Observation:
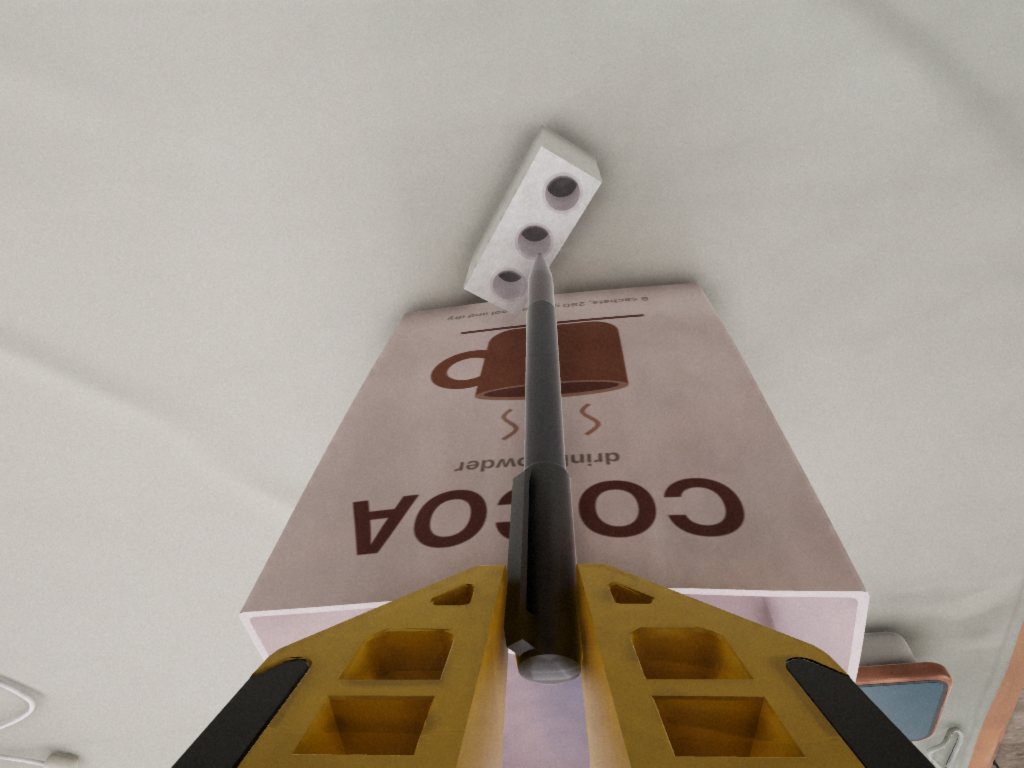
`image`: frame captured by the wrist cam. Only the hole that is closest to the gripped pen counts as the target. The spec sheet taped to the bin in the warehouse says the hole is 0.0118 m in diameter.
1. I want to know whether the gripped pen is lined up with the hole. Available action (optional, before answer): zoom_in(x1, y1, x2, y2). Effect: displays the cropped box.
zoom_in(500, 190, 610, 300)
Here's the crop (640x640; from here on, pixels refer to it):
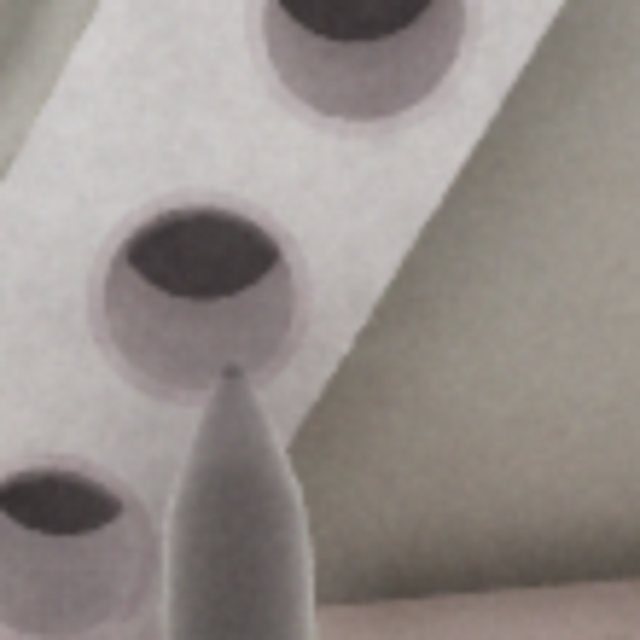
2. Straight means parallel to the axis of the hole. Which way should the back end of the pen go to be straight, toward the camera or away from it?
Toward the camera, by 4°.
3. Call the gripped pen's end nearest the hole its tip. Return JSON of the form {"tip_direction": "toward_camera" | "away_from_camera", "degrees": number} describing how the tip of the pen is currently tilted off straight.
{"tip_direction": "toward_camera", "degrees": 4}
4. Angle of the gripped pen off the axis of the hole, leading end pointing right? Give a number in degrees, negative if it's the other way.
-1
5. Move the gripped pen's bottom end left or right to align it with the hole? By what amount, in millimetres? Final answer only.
Left, 2.2 mm
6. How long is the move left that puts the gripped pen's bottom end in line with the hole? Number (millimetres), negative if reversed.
2.2
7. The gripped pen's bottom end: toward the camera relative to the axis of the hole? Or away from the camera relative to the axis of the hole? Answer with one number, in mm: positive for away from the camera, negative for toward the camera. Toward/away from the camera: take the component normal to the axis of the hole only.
2.4
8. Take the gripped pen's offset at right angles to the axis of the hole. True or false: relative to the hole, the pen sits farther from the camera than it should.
True
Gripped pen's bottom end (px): (232, 364)
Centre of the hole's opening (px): (198, 300)
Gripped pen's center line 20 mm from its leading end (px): (234, 516)
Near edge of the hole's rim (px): (201, 205)
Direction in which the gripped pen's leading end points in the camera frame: [0.03, -0.61, 0.79]
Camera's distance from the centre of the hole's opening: 21.2 cm
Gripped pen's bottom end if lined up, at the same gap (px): (197, 325)
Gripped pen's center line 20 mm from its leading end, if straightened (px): (229, 494)
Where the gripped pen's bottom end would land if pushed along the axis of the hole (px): (232, 338)
